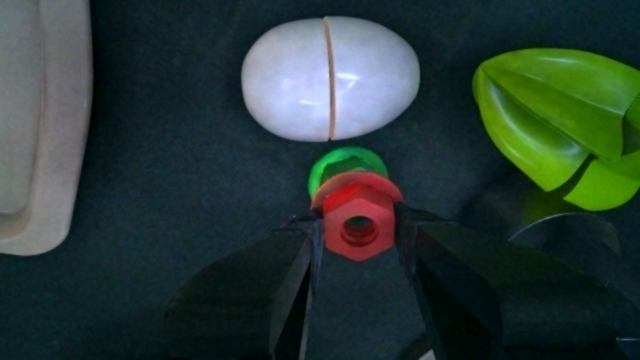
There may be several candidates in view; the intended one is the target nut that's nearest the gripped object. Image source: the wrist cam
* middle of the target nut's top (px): (352, 198)
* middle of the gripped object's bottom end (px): (357, 210)
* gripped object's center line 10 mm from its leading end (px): (358, 226)
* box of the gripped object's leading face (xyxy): [310, 169, 404, 247]
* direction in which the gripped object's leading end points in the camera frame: [0.02, -0.50, 0.87]

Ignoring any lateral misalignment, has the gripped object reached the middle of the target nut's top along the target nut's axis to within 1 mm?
no
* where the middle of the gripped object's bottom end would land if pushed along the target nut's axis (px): (352, 194)

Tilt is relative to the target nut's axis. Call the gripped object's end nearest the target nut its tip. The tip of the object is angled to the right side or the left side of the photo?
It is angled to the right side.

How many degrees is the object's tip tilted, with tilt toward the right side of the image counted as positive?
7°

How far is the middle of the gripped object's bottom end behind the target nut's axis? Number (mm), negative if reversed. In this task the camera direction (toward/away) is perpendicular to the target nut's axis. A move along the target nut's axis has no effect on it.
-2

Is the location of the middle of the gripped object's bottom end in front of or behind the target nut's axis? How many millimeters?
in front, 2 mm
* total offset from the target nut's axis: 2 mm
